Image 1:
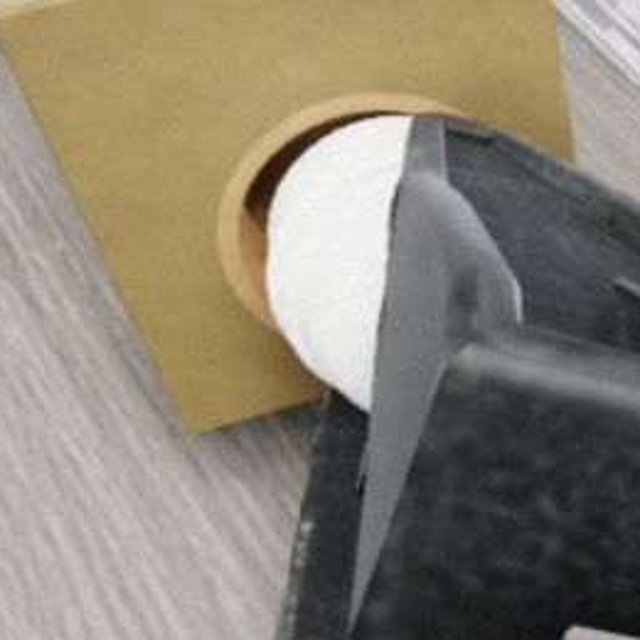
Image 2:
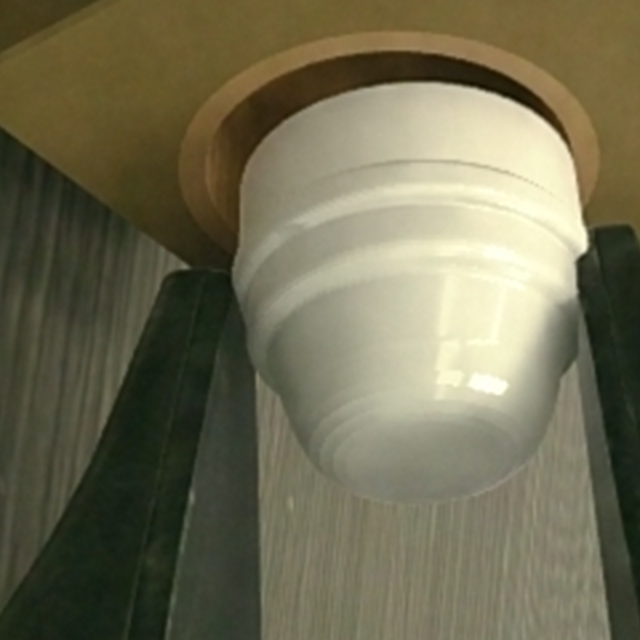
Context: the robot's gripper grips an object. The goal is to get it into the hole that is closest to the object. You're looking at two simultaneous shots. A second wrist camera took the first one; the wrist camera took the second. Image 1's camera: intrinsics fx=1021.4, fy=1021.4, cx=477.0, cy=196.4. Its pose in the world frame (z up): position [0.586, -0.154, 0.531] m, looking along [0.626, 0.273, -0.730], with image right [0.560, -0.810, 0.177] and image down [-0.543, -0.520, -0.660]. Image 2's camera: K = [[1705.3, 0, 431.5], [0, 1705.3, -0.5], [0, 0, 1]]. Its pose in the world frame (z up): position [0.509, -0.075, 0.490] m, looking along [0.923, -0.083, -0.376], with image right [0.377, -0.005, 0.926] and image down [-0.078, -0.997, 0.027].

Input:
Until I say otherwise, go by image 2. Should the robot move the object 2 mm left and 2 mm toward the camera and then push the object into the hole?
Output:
Yes. It's already straight, so go ahead.
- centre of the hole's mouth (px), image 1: [374, 231]
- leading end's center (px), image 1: [392, 225]
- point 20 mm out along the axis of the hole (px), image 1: [393, 318]
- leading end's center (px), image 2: [408, 189]
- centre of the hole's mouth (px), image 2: [389, 175]
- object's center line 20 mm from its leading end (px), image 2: [418, 362]
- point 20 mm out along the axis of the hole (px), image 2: [395, 345]
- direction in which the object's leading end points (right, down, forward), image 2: [-0.06, -0.73, 0.69]
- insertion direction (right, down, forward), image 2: [-0.04, -0.71, 0.70]
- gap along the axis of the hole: 0 mm
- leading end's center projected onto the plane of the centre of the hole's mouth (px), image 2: [408, 186]
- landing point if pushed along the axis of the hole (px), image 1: [391, 224]
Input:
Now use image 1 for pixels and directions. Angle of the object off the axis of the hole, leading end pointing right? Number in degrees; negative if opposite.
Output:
-1.3
